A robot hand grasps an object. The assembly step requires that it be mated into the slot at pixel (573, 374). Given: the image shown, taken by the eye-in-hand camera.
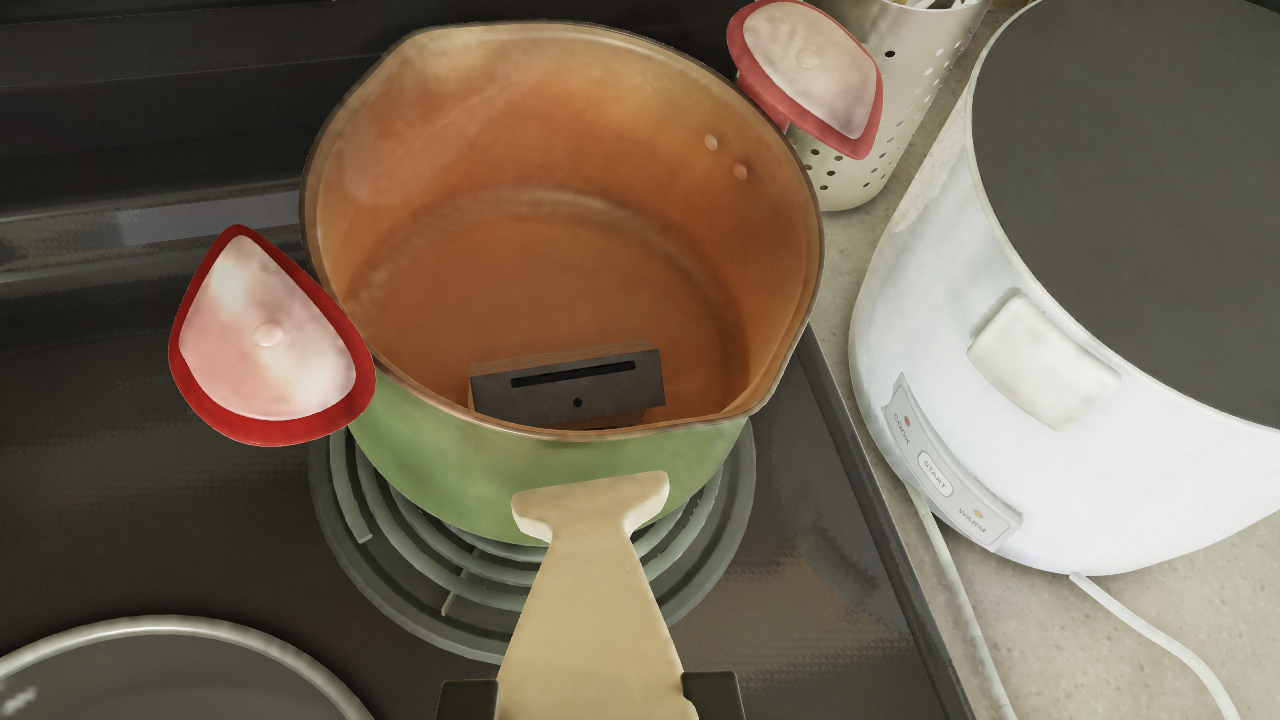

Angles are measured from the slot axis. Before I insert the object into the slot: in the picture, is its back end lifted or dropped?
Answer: Lifted
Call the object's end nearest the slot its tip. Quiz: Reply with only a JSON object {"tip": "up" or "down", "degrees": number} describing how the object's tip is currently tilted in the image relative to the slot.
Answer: {"tip": "down", "degrees": 9}
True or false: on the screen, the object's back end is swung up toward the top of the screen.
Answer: True
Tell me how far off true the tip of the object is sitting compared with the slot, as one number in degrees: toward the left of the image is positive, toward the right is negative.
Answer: -6°
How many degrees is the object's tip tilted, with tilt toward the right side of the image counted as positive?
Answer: 6°
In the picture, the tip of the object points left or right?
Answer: right
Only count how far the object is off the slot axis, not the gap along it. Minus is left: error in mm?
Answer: -1.5 mm
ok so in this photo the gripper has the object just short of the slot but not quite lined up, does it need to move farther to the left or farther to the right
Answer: farther to the right
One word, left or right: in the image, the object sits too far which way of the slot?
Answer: left
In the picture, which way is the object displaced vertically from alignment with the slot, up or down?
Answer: Down
